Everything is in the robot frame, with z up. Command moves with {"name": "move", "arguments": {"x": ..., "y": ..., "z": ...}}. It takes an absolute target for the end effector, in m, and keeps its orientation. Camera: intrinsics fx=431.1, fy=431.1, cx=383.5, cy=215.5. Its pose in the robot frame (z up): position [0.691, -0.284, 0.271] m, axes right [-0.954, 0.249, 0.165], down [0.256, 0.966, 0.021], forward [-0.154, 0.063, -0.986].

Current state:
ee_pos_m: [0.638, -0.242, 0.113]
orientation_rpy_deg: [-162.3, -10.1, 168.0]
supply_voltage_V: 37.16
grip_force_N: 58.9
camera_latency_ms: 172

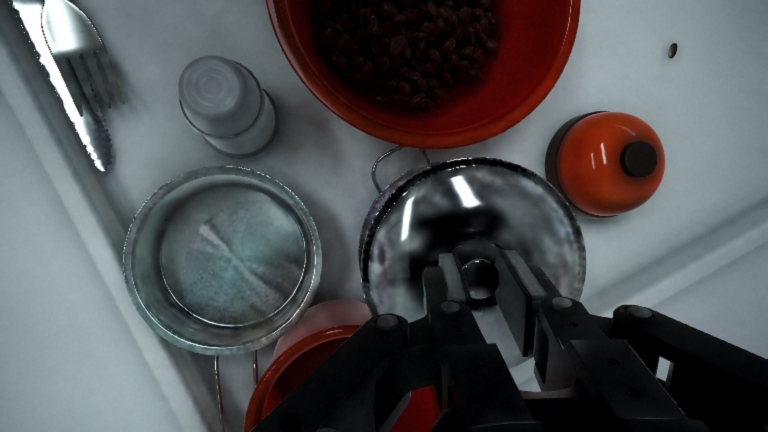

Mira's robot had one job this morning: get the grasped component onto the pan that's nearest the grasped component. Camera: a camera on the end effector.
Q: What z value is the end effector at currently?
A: 0.113 m
